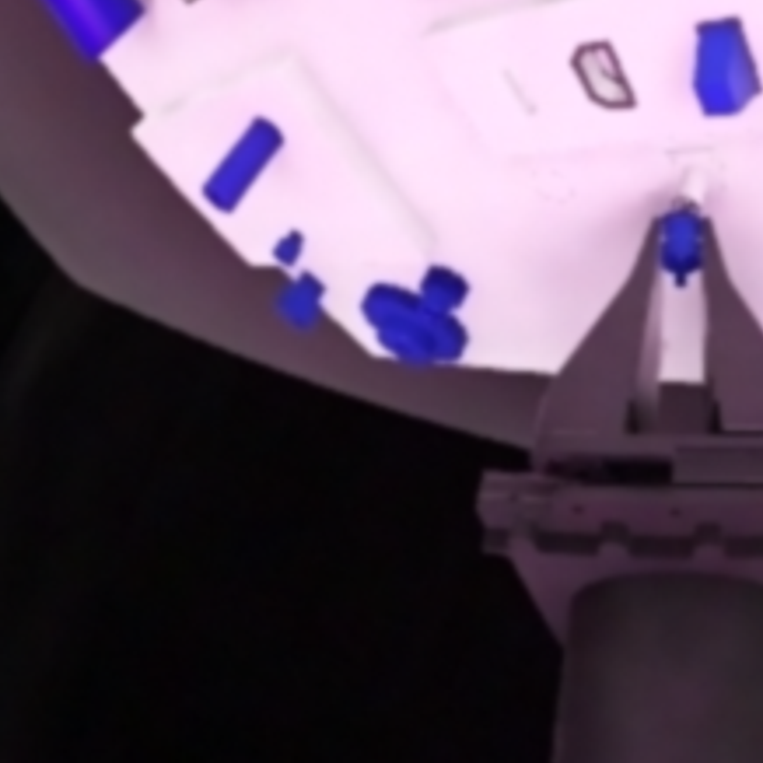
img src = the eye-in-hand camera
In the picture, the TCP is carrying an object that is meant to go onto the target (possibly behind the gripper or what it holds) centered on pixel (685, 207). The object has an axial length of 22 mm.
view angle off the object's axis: 55.6°
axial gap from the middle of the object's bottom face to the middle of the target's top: 0.25 cm
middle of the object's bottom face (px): (682, 222)

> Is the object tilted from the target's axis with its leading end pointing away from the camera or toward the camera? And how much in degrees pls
toward, 2.7°

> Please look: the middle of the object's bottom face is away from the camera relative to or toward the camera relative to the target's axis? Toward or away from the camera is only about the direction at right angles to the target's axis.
away
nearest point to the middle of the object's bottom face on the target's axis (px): (683, 214)
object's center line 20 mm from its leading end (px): (680, 280)
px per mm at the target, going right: 3.3
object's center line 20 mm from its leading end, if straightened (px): (665, 275)

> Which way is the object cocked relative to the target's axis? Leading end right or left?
left

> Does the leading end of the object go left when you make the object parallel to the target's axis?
no
